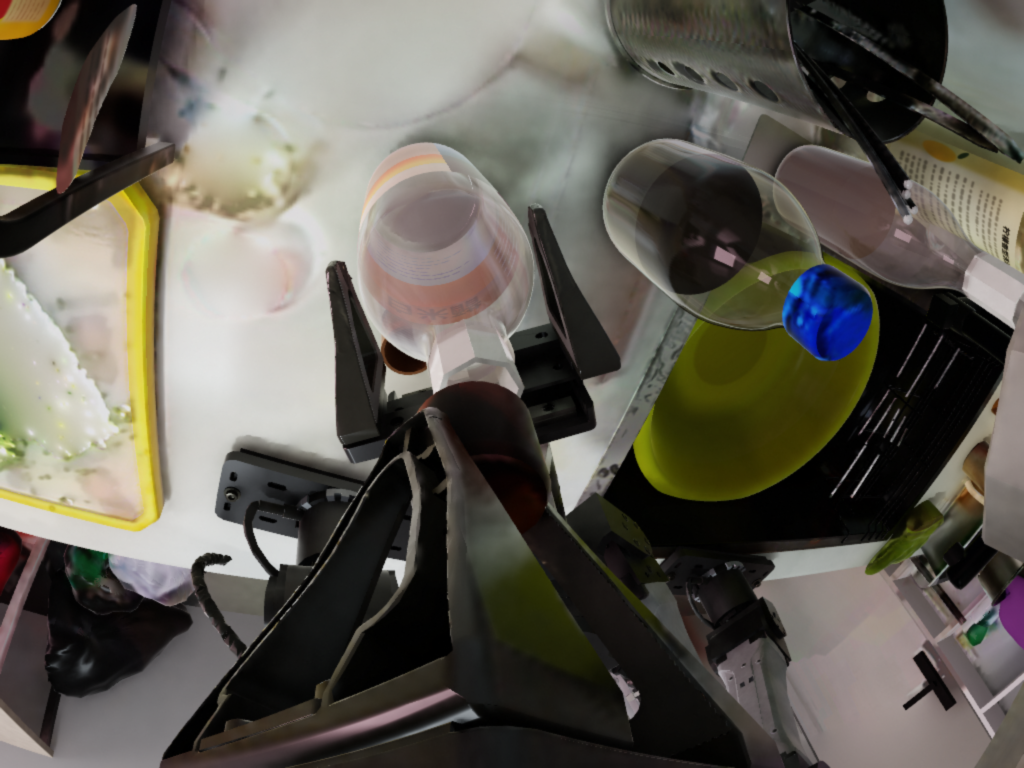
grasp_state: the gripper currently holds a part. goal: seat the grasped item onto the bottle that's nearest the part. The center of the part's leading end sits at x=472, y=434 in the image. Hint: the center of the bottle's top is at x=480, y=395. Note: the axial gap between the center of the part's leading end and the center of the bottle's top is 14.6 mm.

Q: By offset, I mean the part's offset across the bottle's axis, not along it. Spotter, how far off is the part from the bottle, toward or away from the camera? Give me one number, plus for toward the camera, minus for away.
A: +1 mm
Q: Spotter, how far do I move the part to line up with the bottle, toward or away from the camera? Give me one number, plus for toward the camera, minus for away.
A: -1 mm
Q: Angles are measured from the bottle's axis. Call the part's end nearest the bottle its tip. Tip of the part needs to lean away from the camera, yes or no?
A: No
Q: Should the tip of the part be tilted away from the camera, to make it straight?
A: No
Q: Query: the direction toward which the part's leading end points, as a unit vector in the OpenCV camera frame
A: [-0.15, -0.50, 0.85]
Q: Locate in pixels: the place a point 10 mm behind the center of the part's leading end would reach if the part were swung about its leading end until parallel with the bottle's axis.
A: x=479, y=463
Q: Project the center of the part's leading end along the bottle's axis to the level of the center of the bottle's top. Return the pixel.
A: x=463, y=397
